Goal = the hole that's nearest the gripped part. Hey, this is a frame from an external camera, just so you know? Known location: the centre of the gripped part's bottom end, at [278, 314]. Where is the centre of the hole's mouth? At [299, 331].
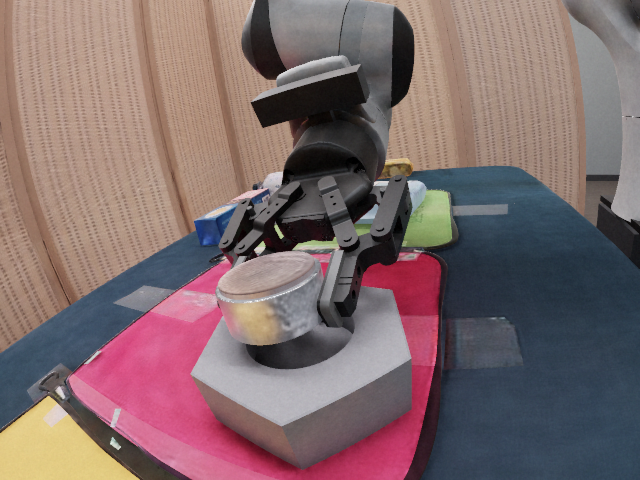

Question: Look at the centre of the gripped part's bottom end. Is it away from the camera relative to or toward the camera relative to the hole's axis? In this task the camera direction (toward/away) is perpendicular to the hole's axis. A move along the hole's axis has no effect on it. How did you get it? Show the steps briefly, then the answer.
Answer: Lower end at [278, 314], hole at [299, 331]
Gap along the axis ≈ 11.7 mm
Pushed straight in, it lands at [283, 331]
Its miss has a component of 3.6 px away from the camera
Scale that way ≈ 0.98 px/mm
Offset = 3.6 / 0.98 = 3.7 mm
Answer: Away
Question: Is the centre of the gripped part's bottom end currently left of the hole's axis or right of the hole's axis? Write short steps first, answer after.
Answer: Lower end at [278, 314], hole at [299, 331]
Gap along the axis ≈ 11.7 mm
Pushed straight in, it lands at [283, 331]
Its miss has a component of 15.0 px left
Scale that way ≈ 1.74 px/mm
Offset = 15.0 / 1.74 = 8.6 mm
Answer: Left
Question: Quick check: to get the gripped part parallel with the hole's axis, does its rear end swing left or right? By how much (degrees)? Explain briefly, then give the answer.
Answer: Lower end at [278, 314]
20 mm back along its center line: [269, 283]
If it were straight, that would be at [270, 283]
The difference has a component of 0.7 px left
At about 1.87 px/mm, that's 0.7 / 1.87 = 0.4 mm
Its rear end leans asin(0.4 / 20) = 1° that way, so its lower end points right
Answer: Right, 1 degree
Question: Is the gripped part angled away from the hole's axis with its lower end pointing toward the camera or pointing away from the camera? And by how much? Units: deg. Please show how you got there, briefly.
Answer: If it were straight, the gripped part would be seen about 59° from end-on
It's seen about 62° from end-on
Its rear end leans 62 - 59 = 3° away from the camera, so its lower end points toward the camera
Answer: Toward, 3 degrees
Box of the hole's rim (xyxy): [245, 301, 354, 369]
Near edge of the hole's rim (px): [310, 365]
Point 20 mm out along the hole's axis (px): [291, 301]
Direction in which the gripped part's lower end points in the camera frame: [0.21, 0.94, 0.28]
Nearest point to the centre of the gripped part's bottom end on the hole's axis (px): [294, 314]
